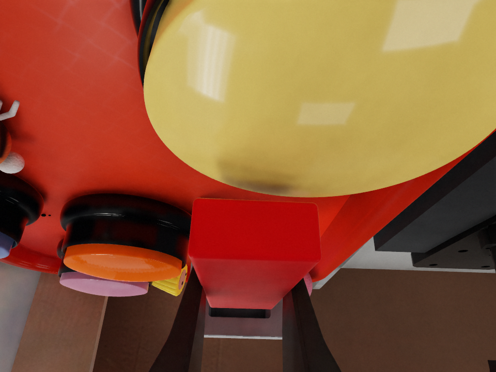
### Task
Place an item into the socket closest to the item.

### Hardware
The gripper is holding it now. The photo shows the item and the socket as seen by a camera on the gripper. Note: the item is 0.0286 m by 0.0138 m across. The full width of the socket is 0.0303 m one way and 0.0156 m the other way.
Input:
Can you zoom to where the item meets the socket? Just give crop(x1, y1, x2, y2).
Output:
crop(170, 220, 310, 360)
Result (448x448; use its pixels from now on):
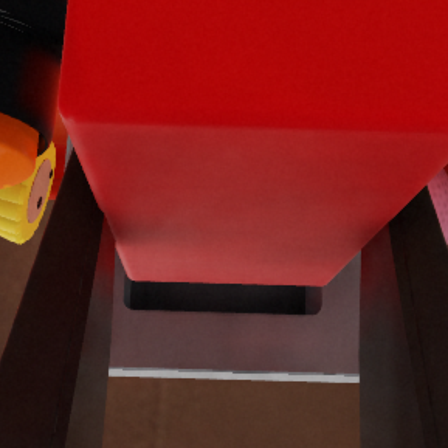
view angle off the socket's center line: 8 deg
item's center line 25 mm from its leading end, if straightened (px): (238, 201)
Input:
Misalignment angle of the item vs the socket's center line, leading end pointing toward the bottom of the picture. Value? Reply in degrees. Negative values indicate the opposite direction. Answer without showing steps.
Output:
0
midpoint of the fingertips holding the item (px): (252, 142)
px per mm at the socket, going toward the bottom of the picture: 6.8
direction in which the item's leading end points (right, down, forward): [-0.05, 0.44, 0.90]
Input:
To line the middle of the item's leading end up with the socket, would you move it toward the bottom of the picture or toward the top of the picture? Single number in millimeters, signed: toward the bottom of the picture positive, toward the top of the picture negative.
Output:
2
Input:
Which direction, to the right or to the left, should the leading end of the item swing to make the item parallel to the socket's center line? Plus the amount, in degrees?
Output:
left, 1 deg
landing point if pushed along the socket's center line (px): (225, 248)
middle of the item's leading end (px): (229, 233)
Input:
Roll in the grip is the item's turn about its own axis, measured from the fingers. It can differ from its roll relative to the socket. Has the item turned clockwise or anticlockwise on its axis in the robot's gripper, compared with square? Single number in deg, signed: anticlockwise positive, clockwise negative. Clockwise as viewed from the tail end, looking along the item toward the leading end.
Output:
0
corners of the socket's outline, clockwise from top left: (129, 203), (321, 210), (321, 315), (122, 309)
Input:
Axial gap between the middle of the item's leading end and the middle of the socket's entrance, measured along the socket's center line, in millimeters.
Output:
Can't tell exactly from nearly end-on: about 0 to 18 mm. A side view would help.
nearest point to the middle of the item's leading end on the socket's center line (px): (228, 244)
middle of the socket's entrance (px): (224, 258)
